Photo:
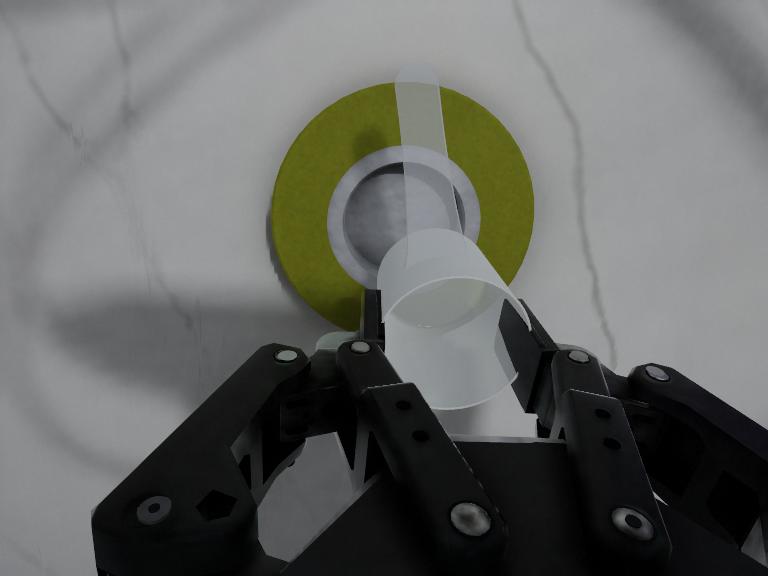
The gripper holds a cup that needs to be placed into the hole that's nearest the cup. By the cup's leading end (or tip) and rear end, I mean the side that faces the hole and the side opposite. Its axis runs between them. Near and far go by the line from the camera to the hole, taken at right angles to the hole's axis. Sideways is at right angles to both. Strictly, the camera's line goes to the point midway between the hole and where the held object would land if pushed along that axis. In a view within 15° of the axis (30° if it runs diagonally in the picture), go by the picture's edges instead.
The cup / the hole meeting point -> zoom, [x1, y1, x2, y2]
[260, 20, 650, 410]
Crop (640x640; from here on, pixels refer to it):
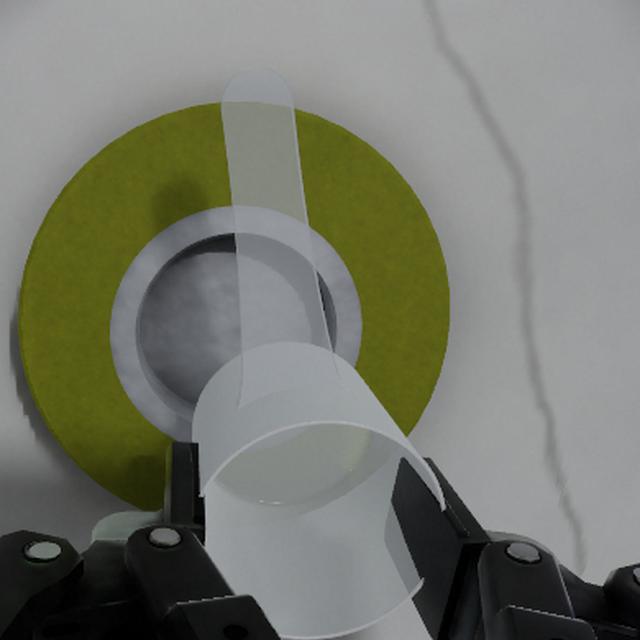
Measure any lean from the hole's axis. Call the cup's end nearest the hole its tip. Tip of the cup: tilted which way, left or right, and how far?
2° to the right
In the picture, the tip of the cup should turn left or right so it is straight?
left
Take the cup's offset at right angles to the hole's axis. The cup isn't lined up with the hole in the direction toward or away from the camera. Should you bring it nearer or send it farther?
Nearer
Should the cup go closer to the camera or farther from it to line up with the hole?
Closer
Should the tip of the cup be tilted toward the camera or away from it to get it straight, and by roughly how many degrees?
Away from the camera, 4°
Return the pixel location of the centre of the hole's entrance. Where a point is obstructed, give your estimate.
(236, 336)
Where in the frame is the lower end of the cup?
(282, 426)
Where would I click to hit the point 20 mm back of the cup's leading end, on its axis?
(295, 465)
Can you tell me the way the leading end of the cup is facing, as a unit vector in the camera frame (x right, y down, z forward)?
[-0.04, -0.43, 0.90]
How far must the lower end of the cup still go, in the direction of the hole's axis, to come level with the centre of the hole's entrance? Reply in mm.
12.0 mm
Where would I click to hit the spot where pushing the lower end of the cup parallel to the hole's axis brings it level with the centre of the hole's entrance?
(275, 409)
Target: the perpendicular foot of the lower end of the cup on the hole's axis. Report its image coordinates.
(241, 349)
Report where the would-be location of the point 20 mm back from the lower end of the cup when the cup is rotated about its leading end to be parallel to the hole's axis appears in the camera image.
(296, 459)
